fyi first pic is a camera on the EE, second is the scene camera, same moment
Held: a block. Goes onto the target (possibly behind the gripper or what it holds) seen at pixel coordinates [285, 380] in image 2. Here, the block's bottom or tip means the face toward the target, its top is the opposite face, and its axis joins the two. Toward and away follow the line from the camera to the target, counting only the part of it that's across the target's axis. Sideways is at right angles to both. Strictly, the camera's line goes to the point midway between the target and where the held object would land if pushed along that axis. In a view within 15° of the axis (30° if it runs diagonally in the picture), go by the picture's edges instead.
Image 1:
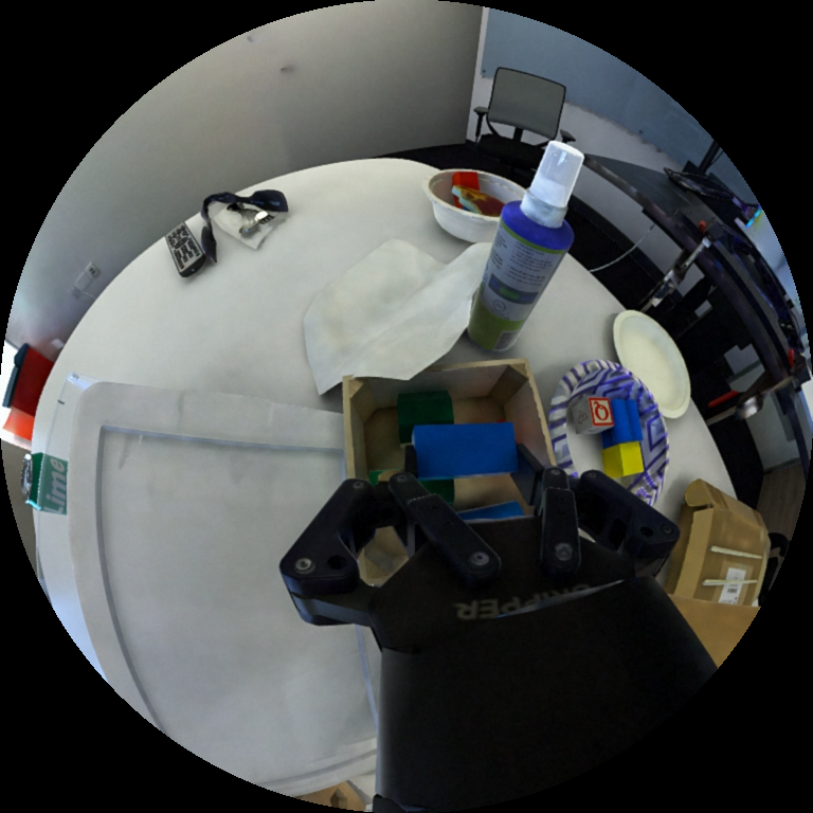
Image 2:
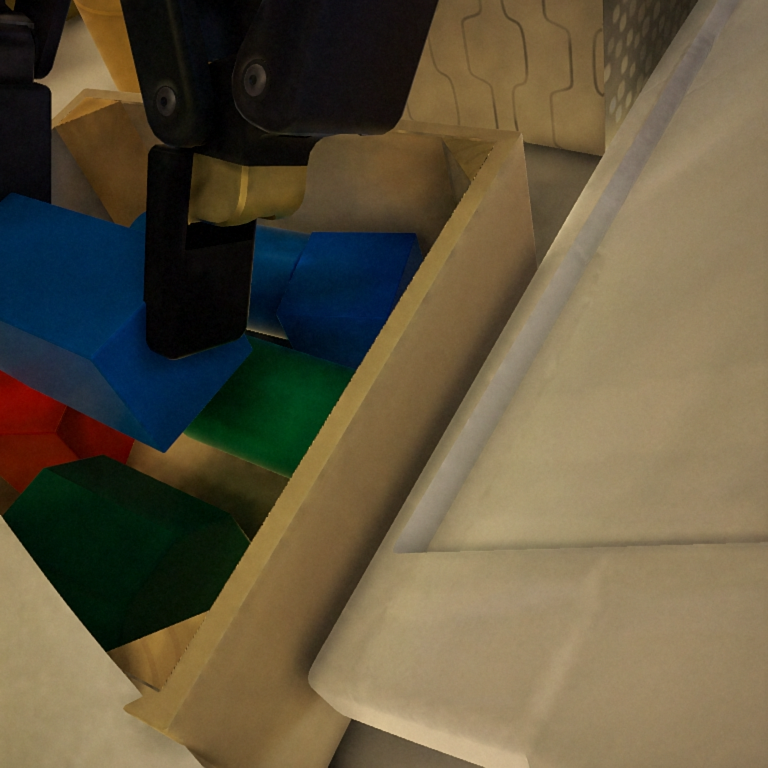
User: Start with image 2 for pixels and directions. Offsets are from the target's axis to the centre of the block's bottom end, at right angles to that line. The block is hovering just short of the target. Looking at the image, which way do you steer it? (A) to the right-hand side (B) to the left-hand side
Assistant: A

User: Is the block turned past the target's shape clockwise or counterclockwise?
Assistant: clockwise

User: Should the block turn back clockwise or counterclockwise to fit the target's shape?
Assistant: counterclockwise

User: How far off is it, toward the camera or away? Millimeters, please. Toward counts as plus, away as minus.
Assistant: -19.6 mm
